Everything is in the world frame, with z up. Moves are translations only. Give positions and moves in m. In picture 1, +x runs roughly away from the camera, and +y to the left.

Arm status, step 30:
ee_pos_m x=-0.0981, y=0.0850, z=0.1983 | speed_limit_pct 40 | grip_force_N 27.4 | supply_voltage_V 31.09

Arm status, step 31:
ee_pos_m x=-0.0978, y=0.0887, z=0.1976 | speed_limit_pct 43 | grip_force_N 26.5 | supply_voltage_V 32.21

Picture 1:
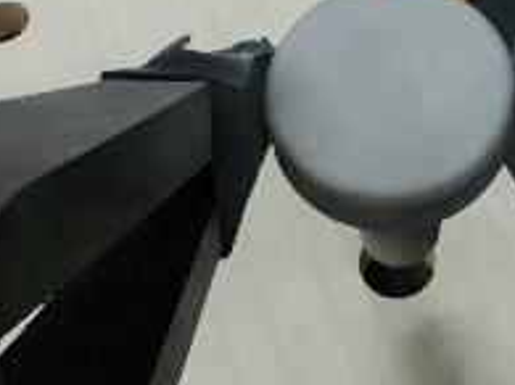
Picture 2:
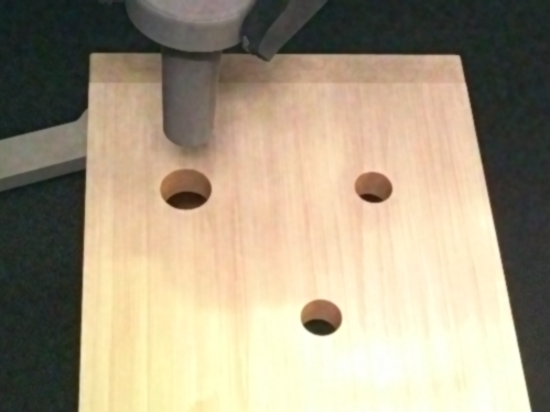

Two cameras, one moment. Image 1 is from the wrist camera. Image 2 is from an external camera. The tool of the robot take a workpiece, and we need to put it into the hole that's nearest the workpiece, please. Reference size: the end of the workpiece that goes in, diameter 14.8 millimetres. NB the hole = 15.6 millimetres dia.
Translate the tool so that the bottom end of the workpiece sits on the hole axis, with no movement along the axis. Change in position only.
x=0.0042, y=0.0003, z=0.0000
